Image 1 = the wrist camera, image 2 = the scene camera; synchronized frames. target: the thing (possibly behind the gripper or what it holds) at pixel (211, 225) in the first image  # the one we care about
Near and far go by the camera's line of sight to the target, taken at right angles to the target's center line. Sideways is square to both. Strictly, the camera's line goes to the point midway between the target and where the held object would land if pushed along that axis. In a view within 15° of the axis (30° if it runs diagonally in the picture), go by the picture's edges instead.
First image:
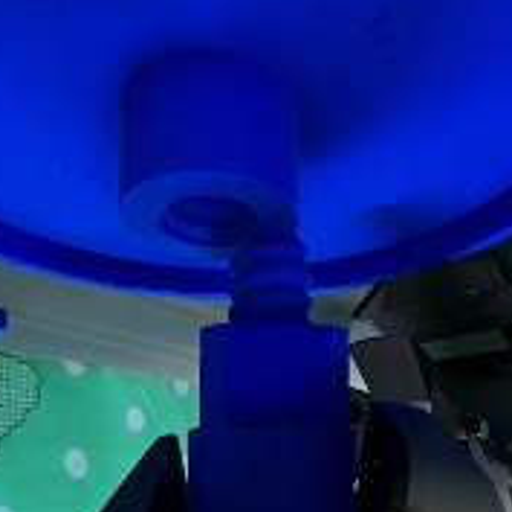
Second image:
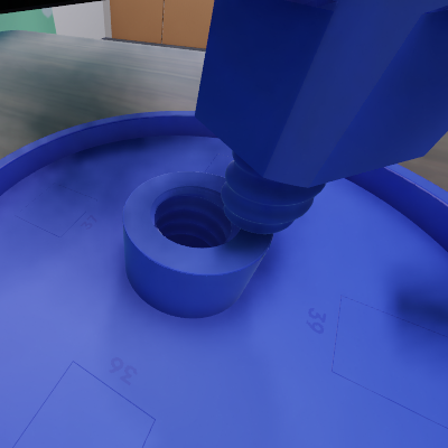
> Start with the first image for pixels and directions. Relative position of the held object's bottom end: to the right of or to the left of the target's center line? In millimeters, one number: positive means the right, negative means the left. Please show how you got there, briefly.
Leading end at (269, 241), target at (211, 225)
Gap along the axis ≈ 0.7 mm
Pushed straight in, it lands at (269, 239)
Its miss has a component of 58.2 px to the right
Scale that way ≈ 3.93 px/mm
Offset = 58.2 / 3.93 = 14.8 mm
So: 14.8
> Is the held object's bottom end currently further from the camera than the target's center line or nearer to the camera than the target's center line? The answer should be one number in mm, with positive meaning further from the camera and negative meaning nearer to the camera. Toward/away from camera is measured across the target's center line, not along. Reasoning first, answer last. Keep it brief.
The first image: leading end at (269, 241), target at (211, 225)
The second image: leading end at (254, 214), target at (196, 214)
Let g be the gap along the axis, d the offset away from the first image's camera, and s the offset to the right in the first image
s ≈ 14.8 mm
In the first image it looks 3.3 mm out along the axis: 0.9 g + 0.43 d - 0.03 s = 3.3
In the second image it looks 3.0 mm out along the axis: 0.73 g - 0.53 d + 0.42 s = 3.0
Solving: g = 0.8 mm, d = 7.1 mm
So: 7.1
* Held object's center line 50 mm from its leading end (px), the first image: (270, 432)
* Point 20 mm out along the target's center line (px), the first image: (210, 305)
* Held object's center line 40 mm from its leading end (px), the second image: (334, 49)
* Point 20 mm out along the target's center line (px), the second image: (209, 154)
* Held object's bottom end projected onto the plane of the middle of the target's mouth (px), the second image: (253, 216)
